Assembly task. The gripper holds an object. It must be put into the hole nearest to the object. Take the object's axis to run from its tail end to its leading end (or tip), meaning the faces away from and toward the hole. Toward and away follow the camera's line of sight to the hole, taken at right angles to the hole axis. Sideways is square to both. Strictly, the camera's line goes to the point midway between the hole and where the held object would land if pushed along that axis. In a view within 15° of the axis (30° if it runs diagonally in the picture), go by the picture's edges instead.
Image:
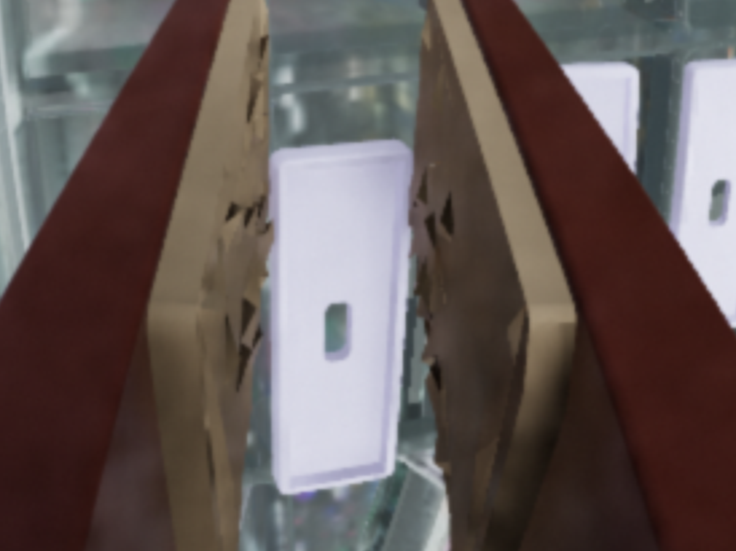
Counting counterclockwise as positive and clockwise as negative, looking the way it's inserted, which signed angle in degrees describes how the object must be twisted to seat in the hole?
2°

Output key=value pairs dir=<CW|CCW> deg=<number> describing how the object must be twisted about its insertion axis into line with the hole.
dir=CCW deg=2

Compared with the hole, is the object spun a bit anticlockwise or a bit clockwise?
clockwise

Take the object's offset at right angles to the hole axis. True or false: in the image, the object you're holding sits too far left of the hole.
True

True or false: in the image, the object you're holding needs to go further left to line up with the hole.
False

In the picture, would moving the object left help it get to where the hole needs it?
No
